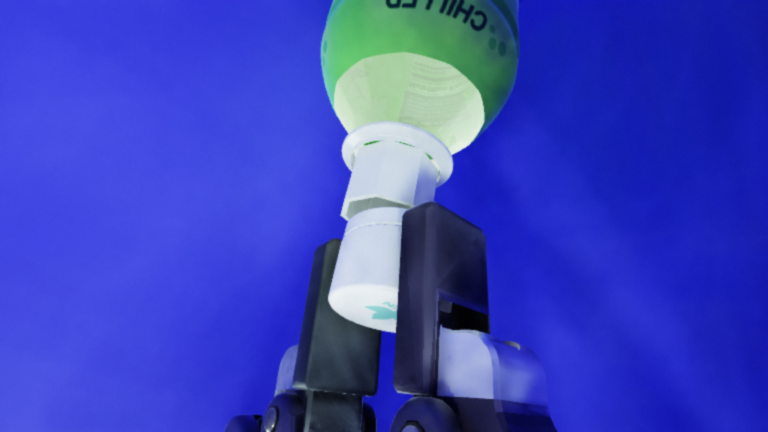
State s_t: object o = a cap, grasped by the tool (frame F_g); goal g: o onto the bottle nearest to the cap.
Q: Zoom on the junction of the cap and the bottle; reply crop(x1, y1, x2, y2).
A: crop(270, 110, 480, 320)
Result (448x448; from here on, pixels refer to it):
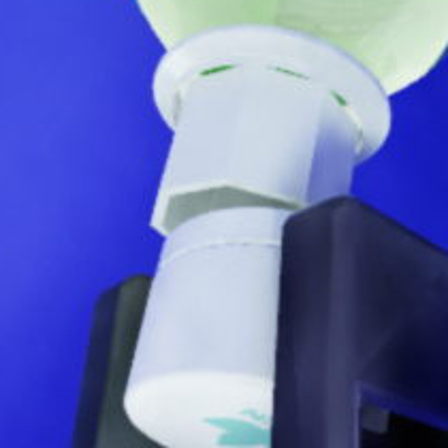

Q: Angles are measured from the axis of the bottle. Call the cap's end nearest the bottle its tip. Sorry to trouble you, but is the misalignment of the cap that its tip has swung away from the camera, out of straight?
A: Yes

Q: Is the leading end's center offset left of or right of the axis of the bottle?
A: right

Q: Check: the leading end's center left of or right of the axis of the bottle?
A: right
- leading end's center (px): [280, 274]
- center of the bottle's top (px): [243, 232]
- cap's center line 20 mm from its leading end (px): [255, 429]
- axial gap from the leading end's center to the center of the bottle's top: 4 mm
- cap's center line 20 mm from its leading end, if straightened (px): [251, 433]
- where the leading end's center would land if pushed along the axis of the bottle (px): [286, 245]
